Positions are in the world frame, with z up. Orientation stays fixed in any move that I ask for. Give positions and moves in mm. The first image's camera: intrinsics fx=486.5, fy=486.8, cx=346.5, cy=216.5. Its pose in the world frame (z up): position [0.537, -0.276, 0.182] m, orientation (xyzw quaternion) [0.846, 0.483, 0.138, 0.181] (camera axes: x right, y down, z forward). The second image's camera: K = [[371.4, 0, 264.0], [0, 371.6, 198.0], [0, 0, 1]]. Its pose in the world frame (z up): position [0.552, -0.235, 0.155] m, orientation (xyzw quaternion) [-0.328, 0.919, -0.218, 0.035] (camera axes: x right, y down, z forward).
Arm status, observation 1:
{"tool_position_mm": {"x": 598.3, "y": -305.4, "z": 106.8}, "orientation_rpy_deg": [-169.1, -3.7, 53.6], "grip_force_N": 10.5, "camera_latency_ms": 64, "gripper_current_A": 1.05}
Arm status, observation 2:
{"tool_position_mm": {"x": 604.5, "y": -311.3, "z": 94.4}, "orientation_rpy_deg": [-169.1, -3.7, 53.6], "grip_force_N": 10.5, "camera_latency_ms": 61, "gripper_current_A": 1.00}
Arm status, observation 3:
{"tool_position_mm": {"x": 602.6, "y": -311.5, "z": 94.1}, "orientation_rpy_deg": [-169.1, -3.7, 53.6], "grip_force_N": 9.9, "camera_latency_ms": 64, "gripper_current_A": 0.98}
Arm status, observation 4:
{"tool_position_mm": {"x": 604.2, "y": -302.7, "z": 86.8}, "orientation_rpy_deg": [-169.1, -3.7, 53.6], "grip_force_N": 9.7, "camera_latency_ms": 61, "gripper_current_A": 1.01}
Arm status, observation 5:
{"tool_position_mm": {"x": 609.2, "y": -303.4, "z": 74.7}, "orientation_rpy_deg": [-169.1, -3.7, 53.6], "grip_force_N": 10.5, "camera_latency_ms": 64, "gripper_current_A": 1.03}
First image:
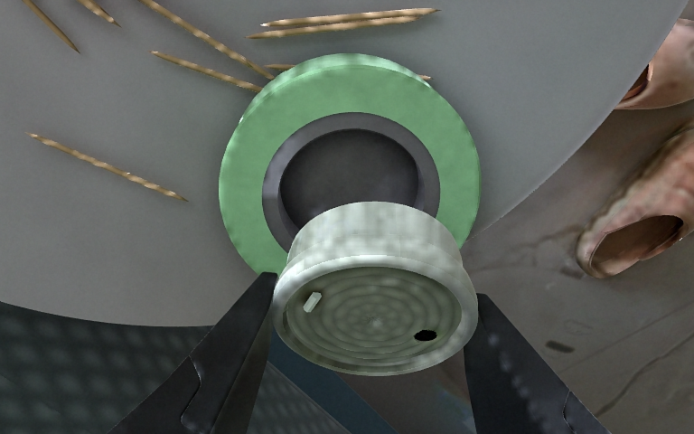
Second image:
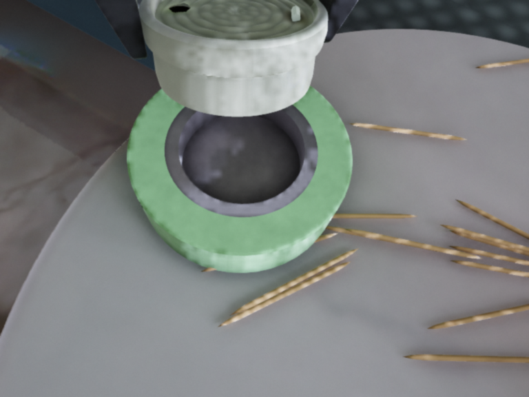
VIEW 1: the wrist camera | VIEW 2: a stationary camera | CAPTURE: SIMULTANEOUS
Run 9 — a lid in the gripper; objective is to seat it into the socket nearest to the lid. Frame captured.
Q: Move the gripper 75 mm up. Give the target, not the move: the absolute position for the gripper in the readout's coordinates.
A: {"x": 609.2, "y": -303.4, "z": 149.7}
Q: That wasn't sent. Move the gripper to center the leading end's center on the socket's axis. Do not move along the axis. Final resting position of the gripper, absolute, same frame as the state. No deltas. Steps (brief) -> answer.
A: Now at {"x": 609.2, "y": -303.4, "z": 74.7}
Move by {"x": -2.1, "y": -2.5, "z": 0.0}
x: 609.2 - 2.1 = 607.1
y: -303.4 - 2.5 = -305.9
z: 74.7 + 0.0 = 74.7
Answer: {"x": 607.1, "y": -305.9, "z": 74.7}
